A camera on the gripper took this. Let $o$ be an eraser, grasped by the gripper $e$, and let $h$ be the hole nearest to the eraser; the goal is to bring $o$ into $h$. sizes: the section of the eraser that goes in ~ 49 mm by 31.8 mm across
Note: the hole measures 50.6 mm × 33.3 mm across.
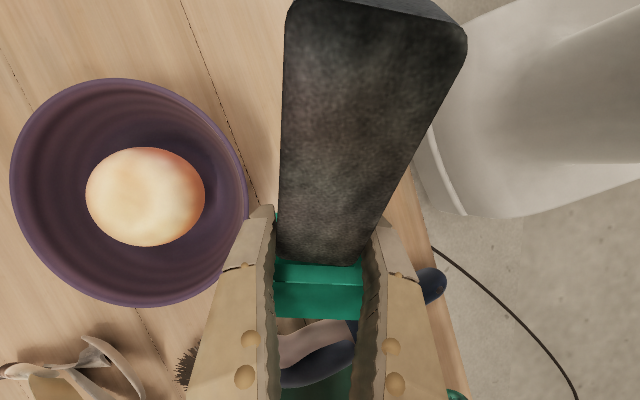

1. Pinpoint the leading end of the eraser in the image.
(315, 242)

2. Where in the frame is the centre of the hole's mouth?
(315, 244)

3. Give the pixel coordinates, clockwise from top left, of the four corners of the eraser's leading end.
(286, 218), (347, 226), (348, 268), (279, 260)

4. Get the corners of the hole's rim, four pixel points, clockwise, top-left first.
(280, 225), (350, 229), (355, 267), (273, 263)

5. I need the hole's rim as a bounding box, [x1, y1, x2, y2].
[273, 225, 355, 267]

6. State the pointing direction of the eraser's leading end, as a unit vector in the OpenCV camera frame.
[-0.15, 0.65, 0.75]

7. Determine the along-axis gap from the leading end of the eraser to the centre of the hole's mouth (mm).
4.5 mm

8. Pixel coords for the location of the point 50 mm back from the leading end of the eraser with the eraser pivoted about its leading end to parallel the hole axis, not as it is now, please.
(321, 178)

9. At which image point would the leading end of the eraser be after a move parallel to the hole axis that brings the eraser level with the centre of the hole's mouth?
(315, 246)

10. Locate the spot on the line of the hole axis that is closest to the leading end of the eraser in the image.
(315, 240)

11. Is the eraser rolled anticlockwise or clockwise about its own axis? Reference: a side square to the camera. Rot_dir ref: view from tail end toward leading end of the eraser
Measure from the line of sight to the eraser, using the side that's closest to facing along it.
anticlockwise

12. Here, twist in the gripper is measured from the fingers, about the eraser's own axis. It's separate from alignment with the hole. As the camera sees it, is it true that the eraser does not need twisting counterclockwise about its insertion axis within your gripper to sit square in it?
No

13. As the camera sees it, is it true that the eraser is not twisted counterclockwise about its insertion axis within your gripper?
Yes

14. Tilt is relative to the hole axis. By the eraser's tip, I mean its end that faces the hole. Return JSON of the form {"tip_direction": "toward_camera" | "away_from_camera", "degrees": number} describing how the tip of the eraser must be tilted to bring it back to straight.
{"tip_direction": "toward_camera", "degrees": 10}

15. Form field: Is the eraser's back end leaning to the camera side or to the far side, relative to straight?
The back end leans 10° to the camera side.

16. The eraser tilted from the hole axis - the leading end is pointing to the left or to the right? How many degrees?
left, 5°

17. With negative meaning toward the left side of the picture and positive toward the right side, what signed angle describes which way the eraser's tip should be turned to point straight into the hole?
+5°

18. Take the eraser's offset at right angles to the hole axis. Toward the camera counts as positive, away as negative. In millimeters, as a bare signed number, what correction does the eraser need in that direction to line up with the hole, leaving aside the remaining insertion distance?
-1.7

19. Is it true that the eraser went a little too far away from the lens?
No
